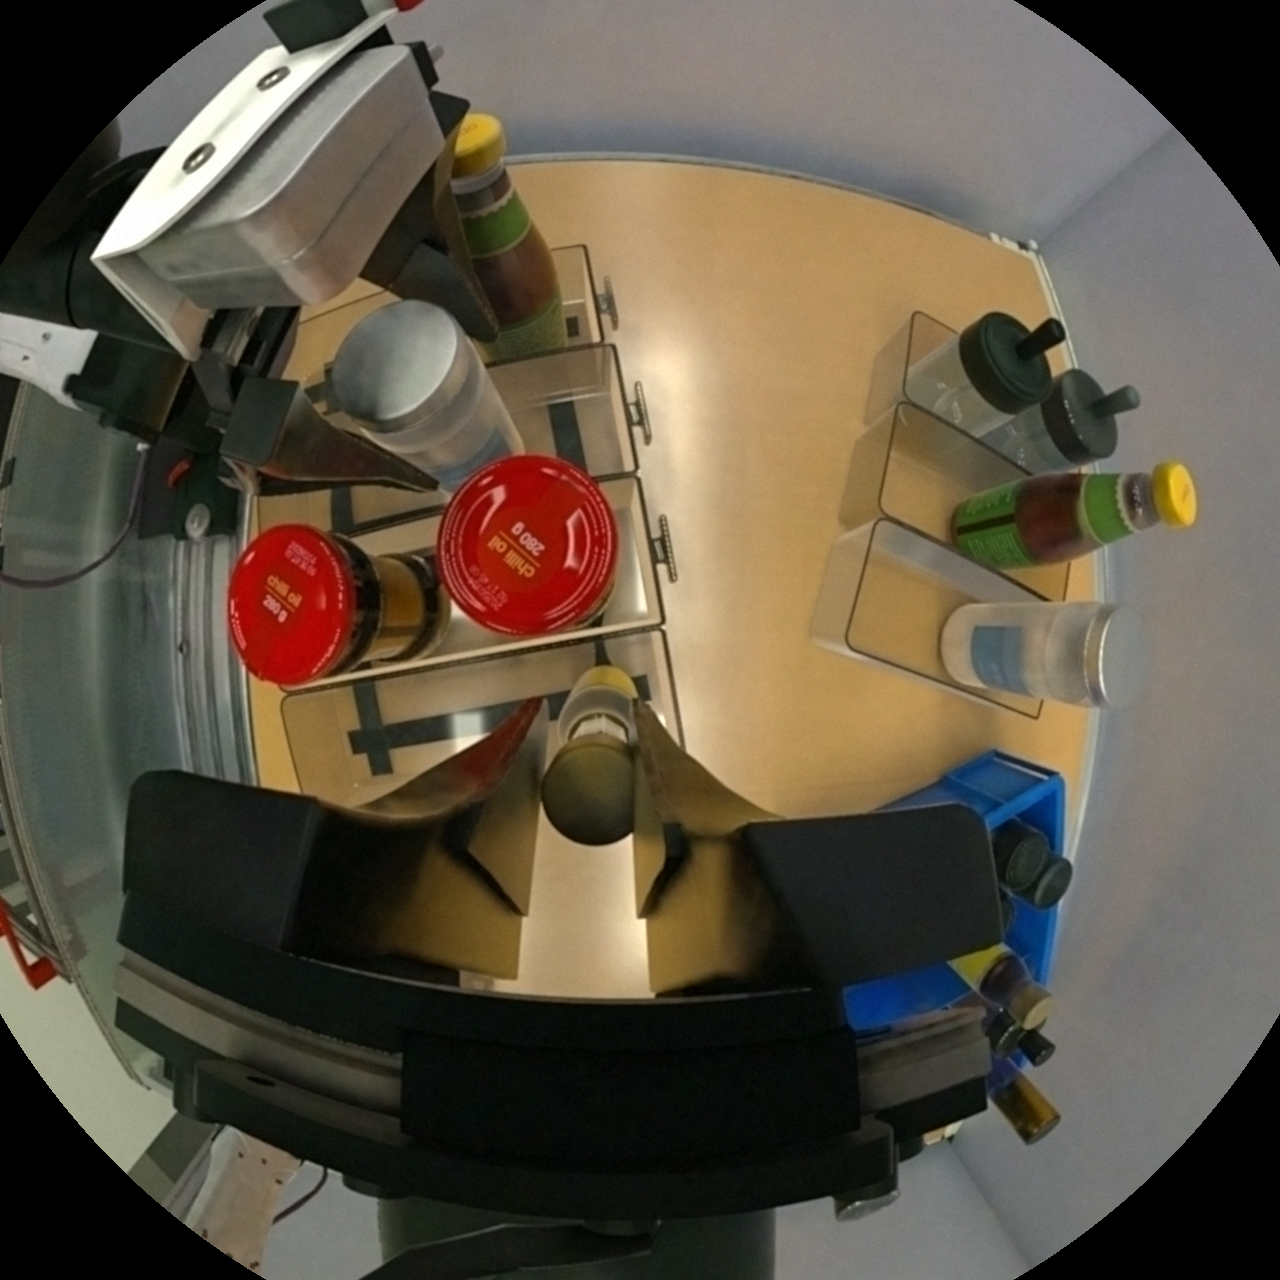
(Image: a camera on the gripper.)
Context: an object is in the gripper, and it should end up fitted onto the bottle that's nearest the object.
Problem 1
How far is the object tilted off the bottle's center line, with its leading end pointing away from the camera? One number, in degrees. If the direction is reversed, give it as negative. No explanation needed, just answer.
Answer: +4.2
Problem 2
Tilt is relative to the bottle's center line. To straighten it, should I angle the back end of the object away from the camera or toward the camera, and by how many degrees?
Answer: Away from the camera, 4.2 degrees
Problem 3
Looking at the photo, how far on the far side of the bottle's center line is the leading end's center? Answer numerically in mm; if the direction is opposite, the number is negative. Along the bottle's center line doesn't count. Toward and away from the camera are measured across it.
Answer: -1.7
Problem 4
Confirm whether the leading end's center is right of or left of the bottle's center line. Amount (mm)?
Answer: Right, 0.2 mm
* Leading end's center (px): (596, 779)
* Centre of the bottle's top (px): (598, 756)
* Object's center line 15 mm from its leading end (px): (595, 793)
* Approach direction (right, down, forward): [-0.05, -0.04, 1.00]
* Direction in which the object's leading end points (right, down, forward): [-0.05, 0.03, 1.00]
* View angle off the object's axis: 13.8 deg
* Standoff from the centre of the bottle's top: 31.2 mm
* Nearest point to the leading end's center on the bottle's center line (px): (595, 785)
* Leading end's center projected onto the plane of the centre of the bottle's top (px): (599, 751)
